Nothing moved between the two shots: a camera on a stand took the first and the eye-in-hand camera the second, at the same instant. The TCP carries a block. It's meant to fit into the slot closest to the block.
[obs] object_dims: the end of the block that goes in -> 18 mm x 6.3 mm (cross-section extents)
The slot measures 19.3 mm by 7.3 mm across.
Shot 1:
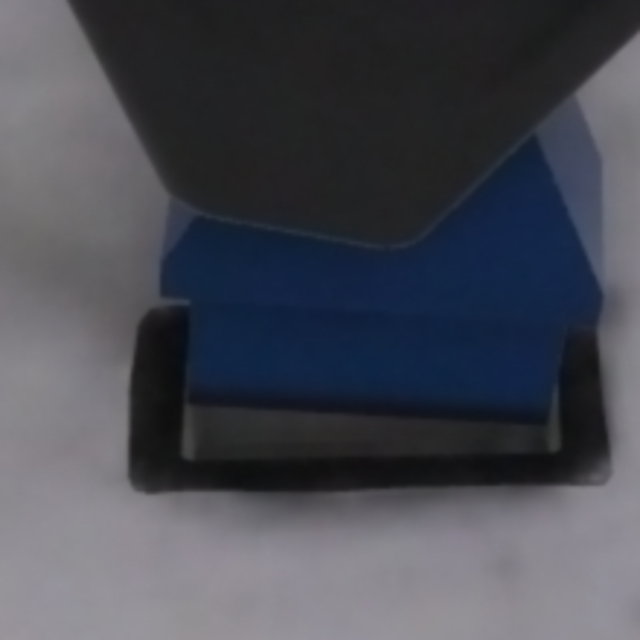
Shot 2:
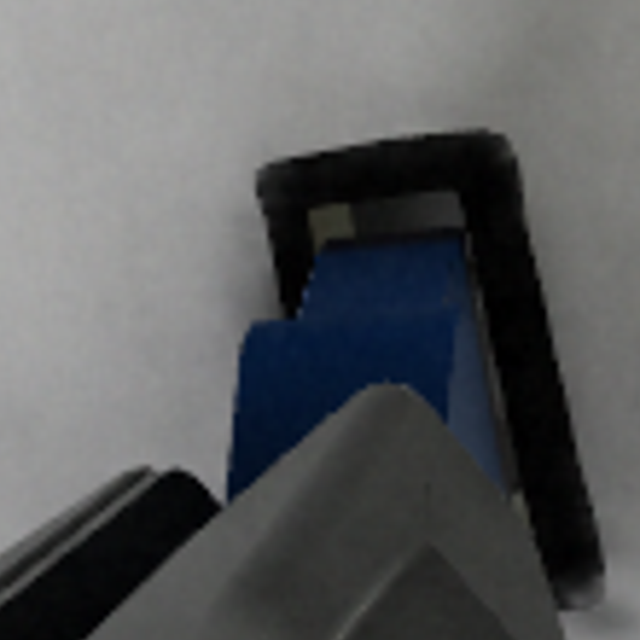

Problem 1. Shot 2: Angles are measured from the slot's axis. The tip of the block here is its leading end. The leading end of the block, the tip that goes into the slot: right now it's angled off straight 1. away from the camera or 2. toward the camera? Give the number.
2
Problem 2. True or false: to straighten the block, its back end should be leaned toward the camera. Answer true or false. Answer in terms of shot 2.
true
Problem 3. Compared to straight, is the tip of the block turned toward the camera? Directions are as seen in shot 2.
Yes
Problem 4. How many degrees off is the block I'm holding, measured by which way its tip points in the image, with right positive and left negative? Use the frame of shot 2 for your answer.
-2°
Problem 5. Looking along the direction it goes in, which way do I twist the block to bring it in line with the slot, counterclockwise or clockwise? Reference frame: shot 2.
Twist it 3° counterclockwise.
